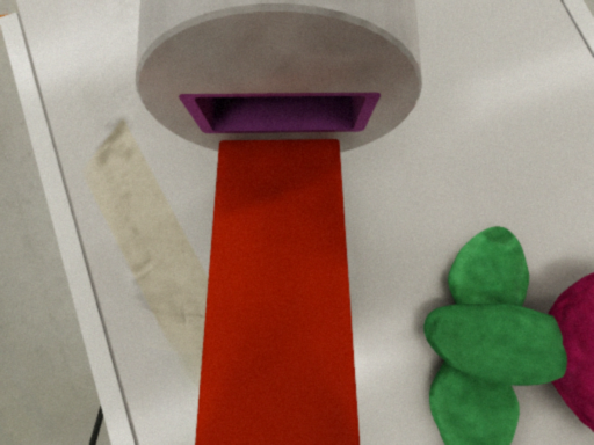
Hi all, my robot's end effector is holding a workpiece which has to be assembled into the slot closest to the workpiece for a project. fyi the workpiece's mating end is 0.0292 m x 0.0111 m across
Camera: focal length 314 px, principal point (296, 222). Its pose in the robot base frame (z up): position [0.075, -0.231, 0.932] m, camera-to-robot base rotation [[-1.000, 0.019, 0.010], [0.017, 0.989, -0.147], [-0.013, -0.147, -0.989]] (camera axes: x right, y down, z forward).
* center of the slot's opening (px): (281, 115)
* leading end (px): (280, 150)
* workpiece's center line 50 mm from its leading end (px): (279, 362)
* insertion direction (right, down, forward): [-0.02, -0.99, 0.15]
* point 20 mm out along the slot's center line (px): (282, 208)
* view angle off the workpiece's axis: 58°
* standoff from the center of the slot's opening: 2 mm
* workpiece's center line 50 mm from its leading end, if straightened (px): (282, 354)
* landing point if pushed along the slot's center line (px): (280, 142)
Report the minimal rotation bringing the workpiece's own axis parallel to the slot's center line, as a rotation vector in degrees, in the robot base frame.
[-11, 0, 0]
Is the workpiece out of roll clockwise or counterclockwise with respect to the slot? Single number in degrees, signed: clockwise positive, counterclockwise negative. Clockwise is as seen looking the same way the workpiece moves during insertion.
-1
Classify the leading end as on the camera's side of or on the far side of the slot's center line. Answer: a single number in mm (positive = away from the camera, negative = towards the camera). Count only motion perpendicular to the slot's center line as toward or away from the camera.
15
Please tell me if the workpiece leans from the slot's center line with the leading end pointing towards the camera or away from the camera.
away
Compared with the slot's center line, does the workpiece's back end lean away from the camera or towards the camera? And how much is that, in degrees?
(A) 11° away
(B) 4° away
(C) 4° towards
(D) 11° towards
D
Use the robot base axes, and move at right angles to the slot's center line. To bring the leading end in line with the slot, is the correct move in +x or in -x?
-x
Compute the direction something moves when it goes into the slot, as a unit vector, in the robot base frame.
[0.00, -1.00, 0.00]
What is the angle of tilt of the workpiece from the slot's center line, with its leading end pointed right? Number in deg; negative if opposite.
1
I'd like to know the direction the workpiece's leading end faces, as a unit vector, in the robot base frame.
[0.00, -0.98, -0.19]
